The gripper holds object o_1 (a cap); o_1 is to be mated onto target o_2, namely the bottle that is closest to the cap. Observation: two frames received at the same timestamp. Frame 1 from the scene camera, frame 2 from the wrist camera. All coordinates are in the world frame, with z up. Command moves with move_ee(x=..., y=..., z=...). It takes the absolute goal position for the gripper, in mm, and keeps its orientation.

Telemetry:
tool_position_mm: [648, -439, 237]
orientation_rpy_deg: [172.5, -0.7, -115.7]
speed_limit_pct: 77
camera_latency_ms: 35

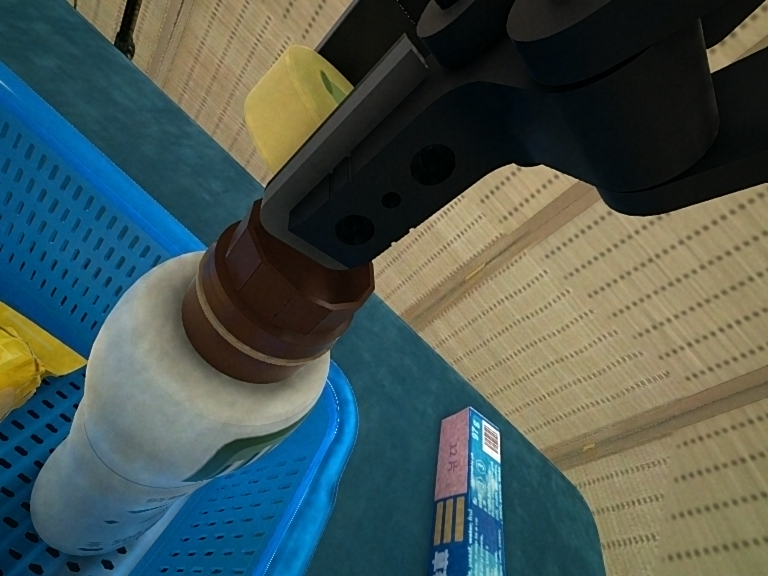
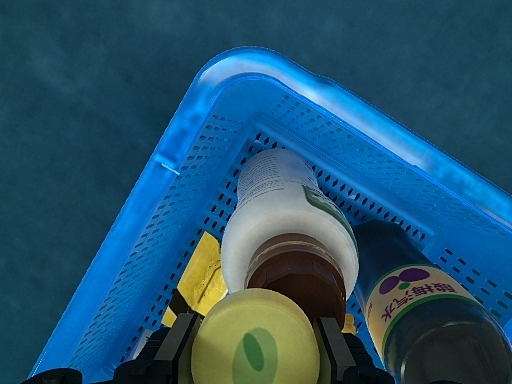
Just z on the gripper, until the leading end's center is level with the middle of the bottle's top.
move_ee(x=648, y=-439, z=228)
